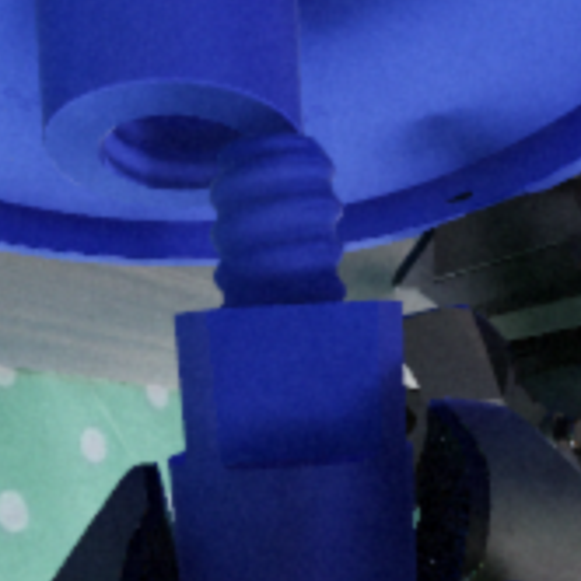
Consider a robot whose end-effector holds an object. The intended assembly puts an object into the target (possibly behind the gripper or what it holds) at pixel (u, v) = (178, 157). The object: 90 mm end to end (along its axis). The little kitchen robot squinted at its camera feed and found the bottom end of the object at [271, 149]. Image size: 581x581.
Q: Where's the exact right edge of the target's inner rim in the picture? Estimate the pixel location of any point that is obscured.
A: [254, 156]

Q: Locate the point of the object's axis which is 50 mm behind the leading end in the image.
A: [289, 453]

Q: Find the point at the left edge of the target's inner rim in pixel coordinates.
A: [102, 158]

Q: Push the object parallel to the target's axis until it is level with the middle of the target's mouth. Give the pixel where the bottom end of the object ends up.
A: [270, 135]

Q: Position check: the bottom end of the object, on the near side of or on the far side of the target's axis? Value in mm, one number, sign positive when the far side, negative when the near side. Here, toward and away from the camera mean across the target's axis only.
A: -6.9

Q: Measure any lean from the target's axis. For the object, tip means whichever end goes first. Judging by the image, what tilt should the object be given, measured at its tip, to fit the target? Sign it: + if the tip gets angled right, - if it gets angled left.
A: 2°

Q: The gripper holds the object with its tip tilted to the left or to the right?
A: The tip is tilted to the left.

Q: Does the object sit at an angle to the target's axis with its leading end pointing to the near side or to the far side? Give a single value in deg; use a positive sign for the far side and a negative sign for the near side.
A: -10

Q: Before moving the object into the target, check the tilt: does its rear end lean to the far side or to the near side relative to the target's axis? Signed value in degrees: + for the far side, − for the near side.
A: 10

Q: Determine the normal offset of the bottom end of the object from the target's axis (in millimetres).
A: 17.0 mm
